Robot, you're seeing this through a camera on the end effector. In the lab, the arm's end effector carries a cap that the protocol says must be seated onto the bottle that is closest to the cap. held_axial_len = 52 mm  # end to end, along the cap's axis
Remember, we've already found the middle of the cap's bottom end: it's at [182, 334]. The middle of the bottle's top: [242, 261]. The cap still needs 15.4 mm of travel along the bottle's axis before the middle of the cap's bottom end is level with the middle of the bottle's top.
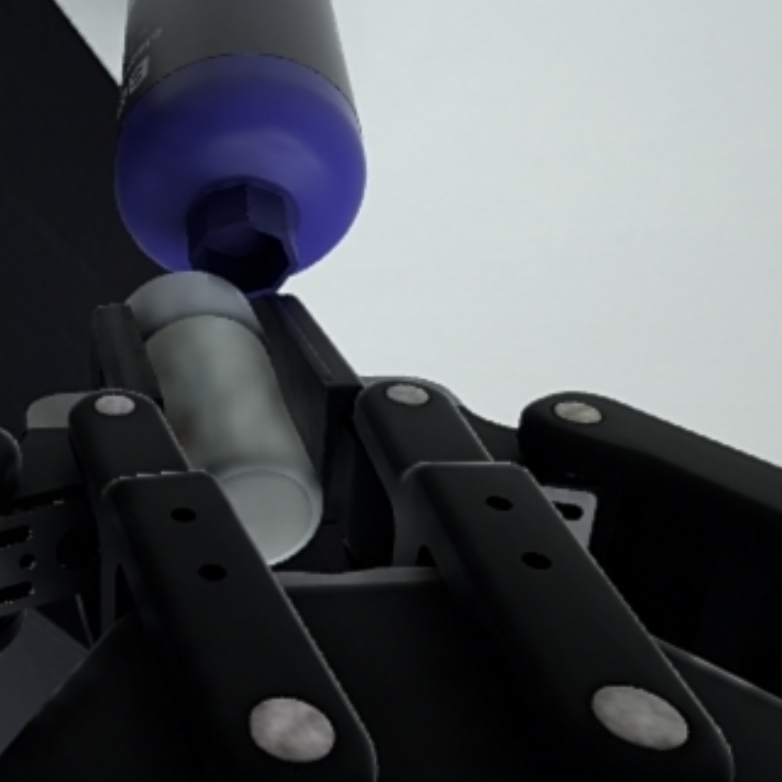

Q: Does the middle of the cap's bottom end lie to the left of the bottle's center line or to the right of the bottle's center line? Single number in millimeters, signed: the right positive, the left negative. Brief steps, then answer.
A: Leading end at [182, 334], bottle at [242, 261]
Gap along the axis ≈ 15.4 mm
Pushed straight on, it lands at [182, 275]
Its miss has a component of 60.6 px to the left
Scale that way ≈ 5.5 px/mm
Offset = 60.6 / 5.5 = 11.0 mm
Answer: -11.0
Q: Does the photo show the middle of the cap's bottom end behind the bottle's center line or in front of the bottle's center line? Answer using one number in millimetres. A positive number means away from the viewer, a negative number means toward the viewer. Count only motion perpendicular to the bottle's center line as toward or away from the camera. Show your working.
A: Leading end at [182, 334], bottle at [242, 261]
Gap along the axis ≈ 15.4 mm
Pushed straight on, it lands at [182, 275]
Its miss has a component of 12.1 px away from the viewer
Scale that way ≈ 4.01 px/mm
Offset = 12.1 / 4.01 = 3.0 mm
Answer: 3.0
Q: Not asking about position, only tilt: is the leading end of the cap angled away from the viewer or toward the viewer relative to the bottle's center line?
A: Away
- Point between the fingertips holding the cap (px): [191, 350]
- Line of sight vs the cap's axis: 30°
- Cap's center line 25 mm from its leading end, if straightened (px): [182, 447]
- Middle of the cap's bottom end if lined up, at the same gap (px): [246, 321]
